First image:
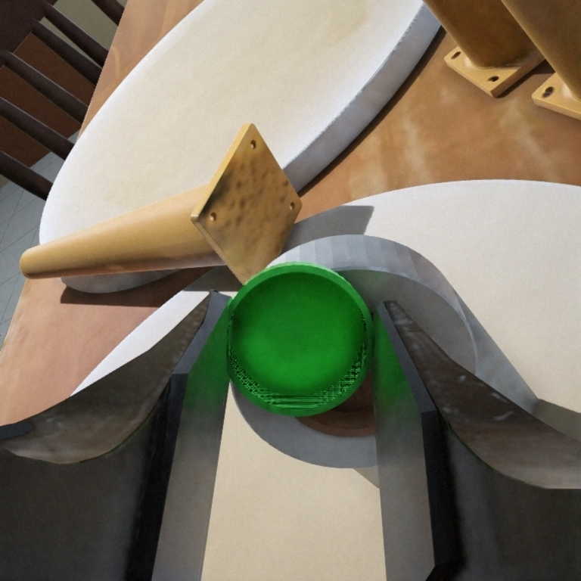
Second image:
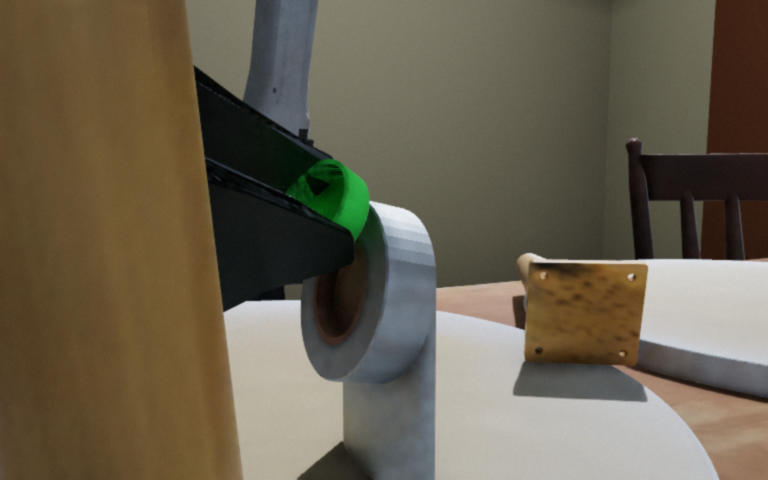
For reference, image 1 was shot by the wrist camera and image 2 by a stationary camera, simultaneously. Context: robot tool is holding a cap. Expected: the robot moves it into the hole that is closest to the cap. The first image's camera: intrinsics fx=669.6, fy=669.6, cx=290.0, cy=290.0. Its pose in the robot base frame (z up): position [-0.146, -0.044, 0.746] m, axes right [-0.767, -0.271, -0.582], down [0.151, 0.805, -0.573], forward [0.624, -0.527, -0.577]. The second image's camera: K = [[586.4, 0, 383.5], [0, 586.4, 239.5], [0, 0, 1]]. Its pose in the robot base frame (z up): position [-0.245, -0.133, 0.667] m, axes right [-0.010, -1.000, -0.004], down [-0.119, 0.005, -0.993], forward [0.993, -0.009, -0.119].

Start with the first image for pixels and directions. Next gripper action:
Tilt the cap's rear end 2° left and 20° to the far side, pivoting on its leading end. Shift the cap 13 mm right and 19 mm to the far side. Then guide it straight in.
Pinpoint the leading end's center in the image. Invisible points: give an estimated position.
(296, 330)
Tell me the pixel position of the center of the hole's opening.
(353, 377)
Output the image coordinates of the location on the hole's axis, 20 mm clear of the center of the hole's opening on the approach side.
(360, 430)
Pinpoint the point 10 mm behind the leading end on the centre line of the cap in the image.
(297, 340)
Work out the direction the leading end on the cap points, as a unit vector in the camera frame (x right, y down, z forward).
[-0.01, -0.15, 0.99]
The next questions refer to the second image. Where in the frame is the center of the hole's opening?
(338, 287)
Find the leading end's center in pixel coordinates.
(335, 219)
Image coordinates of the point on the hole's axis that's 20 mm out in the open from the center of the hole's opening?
(283, 279)
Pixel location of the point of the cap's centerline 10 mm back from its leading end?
(314, 206)
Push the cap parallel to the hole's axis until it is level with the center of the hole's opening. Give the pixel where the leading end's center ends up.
(349, 222)
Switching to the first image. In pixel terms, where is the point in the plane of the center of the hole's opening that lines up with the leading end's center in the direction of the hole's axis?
(296, 318)
